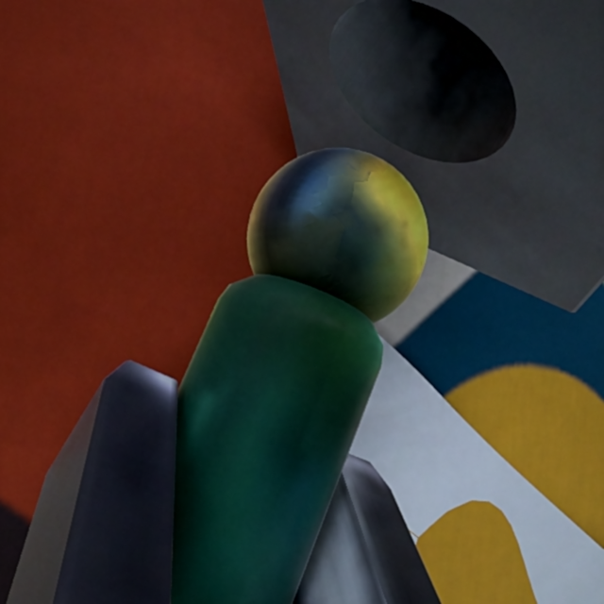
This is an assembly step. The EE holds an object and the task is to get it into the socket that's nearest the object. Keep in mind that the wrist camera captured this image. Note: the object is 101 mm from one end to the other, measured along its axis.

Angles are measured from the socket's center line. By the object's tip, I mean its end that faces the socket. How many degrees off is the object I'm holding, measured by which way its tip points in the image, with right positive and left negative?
-10°
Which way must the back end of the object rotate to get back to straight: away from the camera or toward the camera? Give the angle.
Toward the camera, 5°
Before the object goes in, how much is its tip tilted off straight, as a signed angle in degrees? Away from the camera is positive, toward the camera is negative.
-5°
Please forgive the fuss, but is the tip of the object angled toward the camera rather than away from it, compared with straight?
Yes
